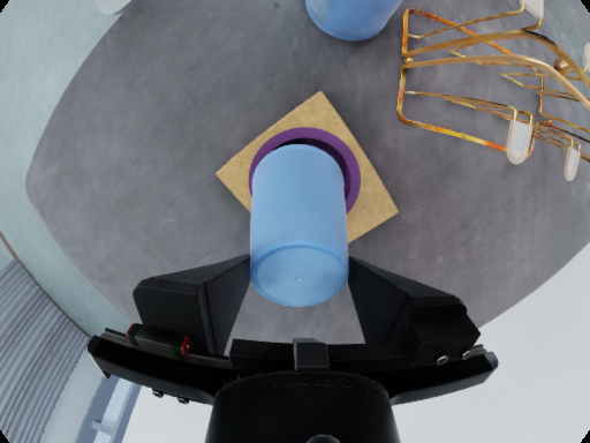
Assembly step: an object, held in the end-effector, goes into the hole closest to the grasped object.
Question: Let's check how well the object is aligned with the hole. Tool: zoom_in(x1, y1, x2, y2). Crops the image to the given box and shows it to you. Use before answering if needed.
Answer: zoom_in(190, 90, 400, 300)
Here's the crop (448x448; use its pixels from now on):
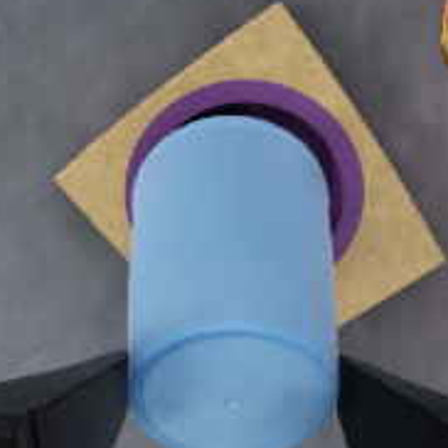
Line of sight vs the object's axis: 29 deg
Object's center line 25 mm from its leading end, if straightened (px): [230, 231]
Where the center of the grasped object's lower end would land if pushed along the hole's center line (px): [230, 201]

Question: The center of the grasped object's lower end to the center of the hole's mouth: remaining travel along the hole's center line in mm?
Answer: Can't tell exactly from this far: roughly 0 to 13 mm. A closer look would settle it.
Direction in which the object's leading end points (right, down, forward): [0.01, -0.59, 0.80]
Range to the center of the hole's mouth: 23.4 cm
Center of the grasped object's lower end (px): [230, 208]

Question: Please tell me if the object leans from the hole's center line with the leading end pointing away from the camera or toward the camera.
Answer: Toward

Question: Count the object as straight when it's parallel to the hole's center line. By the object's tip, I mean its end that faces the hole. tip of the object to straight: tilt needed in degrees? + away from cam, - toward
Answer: +8°
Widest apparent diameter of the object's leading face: 196 px
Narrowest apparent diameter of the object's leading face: 171 px
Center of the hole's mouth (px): [245, 200]
